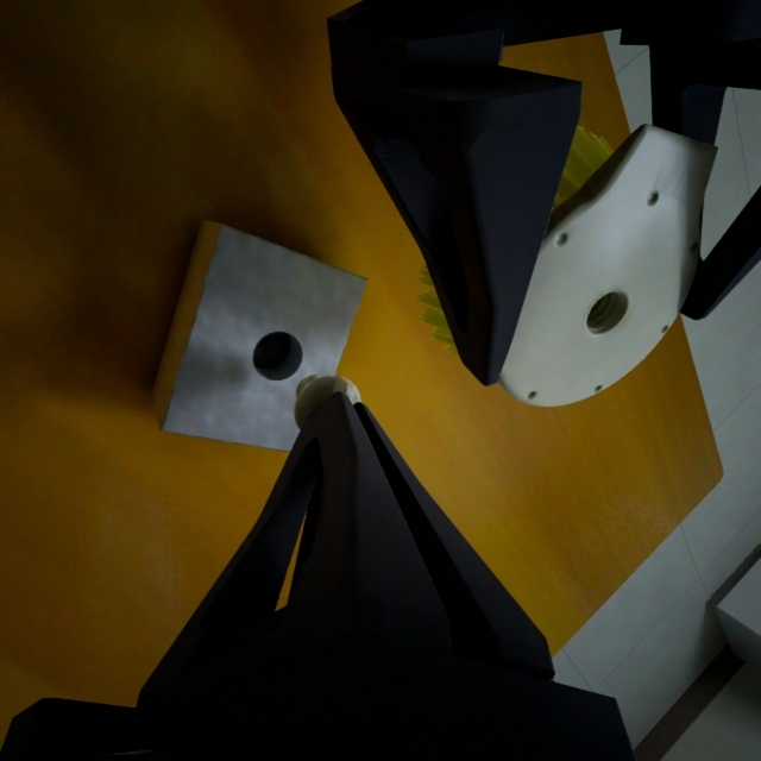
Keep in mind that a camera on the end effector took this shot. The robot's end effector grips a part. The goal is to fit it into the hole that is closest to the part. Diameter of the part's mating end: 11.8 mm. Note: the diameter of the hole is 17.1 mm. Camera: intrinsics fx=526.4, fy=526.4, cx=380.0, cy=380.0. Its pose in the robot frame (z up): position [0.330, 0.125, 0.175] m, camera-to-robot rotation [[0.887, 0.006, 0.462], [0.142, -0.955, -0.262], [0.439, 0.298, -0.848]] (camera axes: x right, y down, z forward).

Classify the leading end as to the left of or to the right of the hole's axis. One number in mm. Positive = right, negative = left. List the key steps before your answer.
Leading end at [313, 390], hole at [278, 356]
Gap along the axis ≈ 18.8 mm
Pushed straight in, it lands at [294, 373]
Its miss has a component of 15.7 px right
Scale that way ≈ 2.9 px/mm
Offset = 15.7 / 2.9 = 5.4 mm
Answer: +5.4

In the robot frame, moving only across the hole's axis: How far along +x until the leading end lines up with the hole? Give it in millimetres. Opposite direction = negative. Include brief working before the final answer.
Move right ≈ -5.4 mm, along [0.99, 0.16, 0.00]
Move toward the bottom of the picture ≈ -6.7 mm, along [0.16, -0.99, 0.00]
x: -5.4 × 0.99 + -6.7 × 0.16 = -6.4 mm
Answer: -6.4

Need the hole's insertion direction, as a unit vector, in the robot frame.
[0.00, 0.00, -1.00]

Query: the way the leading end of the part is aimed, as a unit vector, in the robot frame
[0.02, 0.04, -1.00]

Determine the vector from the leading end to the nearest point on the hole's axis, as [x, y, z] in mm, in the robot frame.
[-6.4, 5.8, 0.0]

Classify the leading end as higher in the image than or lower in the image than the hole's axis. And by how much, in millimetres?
Lower, 6.7 mm

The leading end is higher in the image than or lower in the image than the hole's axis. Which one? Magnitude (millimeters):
Lower, 6.7 mm

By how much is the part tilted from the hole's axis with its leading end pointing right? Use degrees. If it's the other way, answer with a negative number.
+2

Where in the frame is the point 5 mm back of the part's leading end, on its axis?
[318, 396]

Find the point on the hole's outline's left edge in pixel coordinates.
[252, 359]

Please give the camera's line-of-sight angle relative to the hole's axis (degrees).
22 degrees

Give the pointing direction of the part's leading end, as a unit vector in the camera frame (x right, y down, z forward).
[-0.41, -0.34, 0.85]
